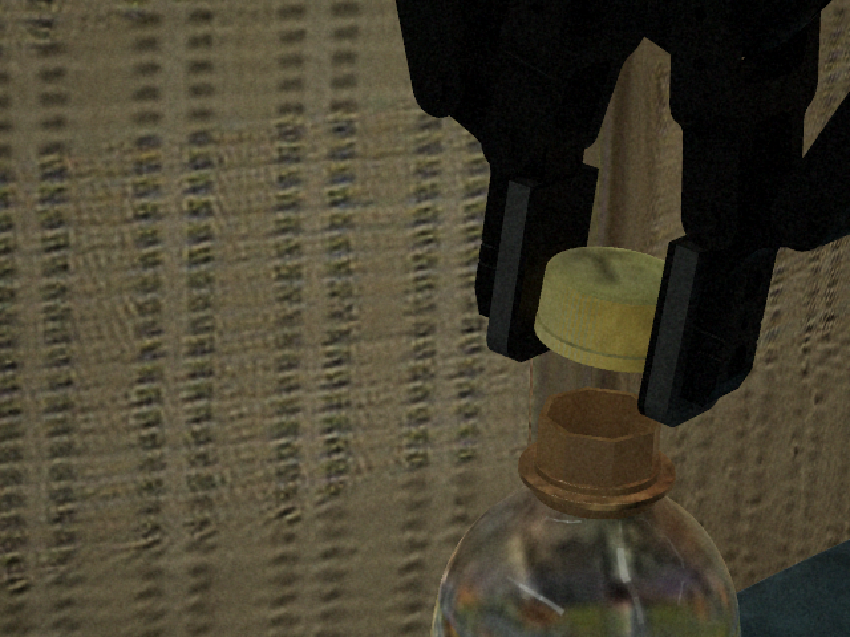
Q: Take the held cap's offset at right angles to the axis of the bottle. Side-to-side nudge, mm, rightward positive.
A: -1 mm
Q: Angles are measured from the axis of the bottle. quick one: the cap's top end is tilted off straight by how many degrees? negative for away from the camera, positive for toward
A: -2°
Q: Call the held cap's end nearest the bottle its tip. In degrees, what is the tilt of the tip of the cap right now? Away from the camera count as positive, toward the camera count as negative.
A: -2°
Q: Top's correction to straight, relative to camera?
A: 2° toward the camera.
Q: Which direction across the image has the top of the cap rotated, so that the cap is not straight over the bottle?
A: Right
